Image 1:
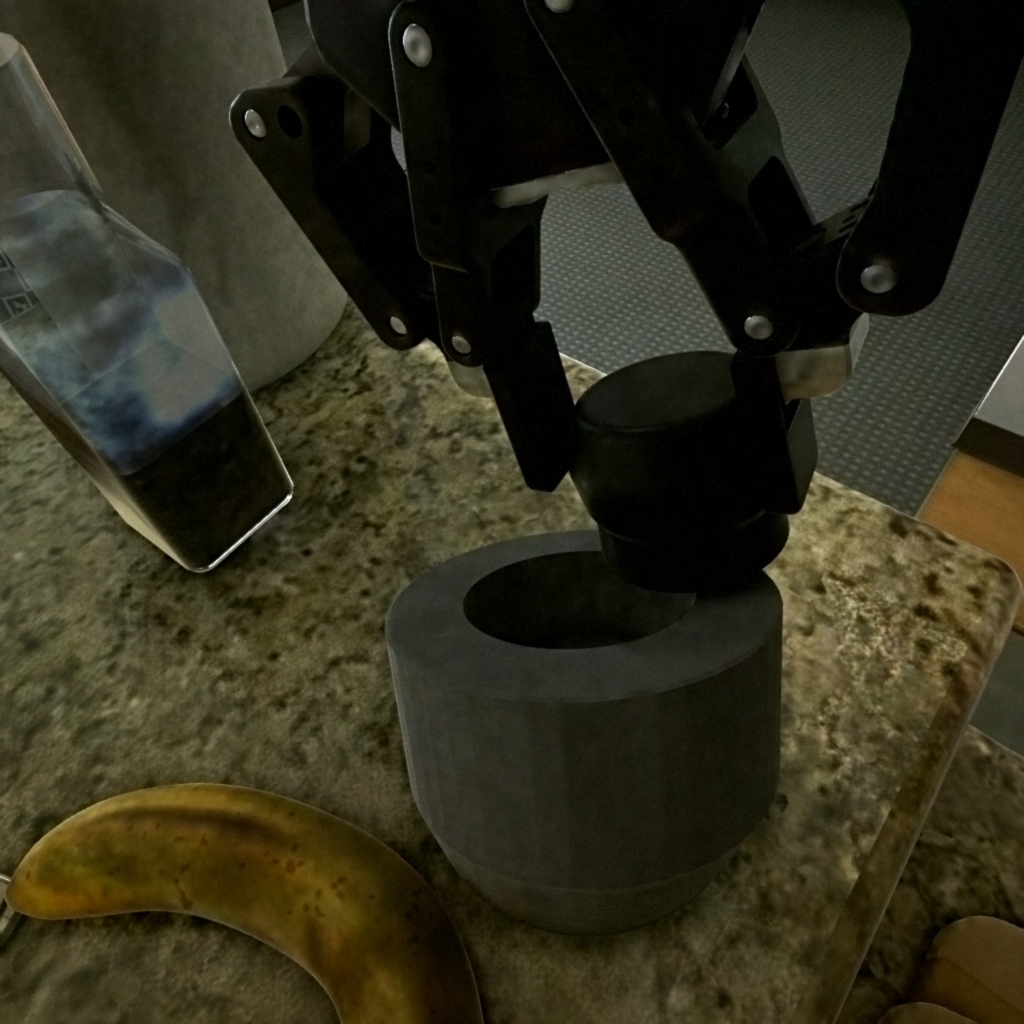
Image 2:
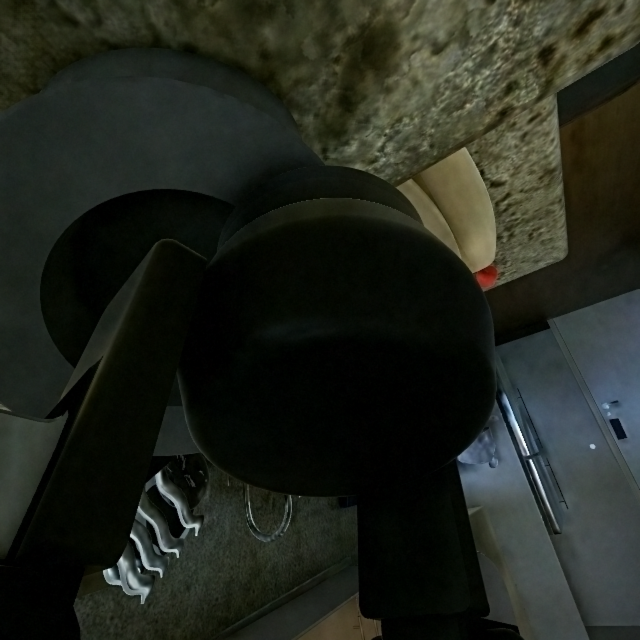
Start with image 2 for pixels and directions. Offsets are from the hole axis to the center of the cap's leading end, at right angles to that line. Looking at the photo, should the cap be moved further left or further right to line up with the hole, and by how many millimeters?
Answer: Further left, 34 mm
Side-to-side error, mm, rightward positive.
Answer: 34 mm
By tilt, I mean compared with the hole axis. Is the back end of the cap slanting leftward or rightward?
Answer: It slants leftward.
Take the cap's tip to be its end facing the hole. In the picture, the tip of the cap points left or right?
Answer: right
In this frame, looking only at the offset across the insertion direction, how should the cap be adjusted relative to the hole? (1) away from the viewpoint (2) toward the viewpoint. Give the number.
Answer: 1
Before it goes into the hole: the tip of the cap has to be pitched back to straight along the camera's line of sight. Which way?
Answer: Away from the lens
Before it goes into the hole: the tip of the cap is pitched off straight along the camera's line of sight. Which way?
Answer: Toward the lens
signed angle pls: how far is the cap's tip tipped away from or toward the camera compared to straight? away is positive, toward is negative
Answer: -10°
